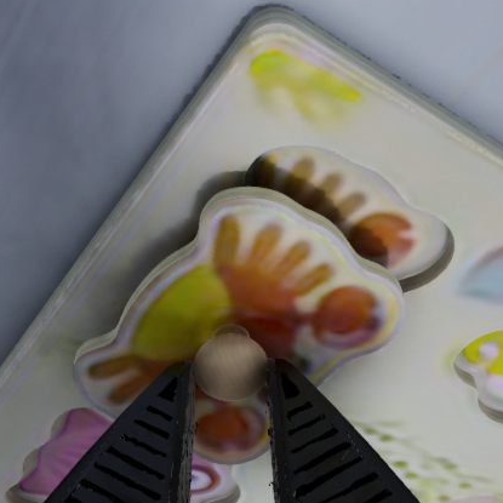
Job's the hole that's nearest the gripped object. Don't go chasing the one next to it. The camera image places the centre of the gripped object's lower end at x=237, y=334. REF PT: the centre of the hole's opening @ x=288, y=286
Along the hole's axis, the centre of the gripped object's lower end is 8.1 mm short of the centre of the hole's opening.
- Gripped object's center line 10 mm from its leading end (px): x=237, y=370
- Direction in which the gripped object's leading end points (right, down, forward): [-0.02, -0.53, 0.85]
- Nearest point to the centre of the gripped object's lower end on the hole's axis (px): x=290, y=317
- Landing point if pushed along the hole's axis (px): x=237, y=303
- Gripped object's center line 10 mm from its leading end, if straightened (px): x=237, y=376

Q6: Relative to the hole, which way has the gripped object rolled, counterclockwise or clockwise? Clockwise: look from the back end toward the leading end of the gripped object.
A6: Clockwise

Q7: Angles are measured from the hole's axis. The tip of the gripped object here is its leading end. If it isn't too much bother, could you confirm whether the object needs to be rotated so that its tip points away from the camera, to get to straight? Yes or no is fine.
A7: No

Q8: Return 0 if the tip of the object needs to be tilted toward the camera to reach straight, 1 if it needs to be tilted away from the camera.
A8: 0

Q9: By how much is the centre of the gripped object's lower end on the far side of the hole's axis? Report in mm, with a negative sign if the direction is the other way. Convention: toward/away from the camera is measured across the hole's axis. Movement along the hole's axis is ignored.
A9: 4

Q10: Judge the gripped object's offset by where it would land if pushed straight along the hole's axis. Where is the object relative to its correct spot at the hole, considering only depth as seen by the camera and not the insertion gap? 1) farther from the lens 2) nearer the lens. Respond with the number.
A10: 1

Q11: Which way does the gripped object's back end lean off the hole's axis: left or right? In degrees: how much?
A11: 1° right
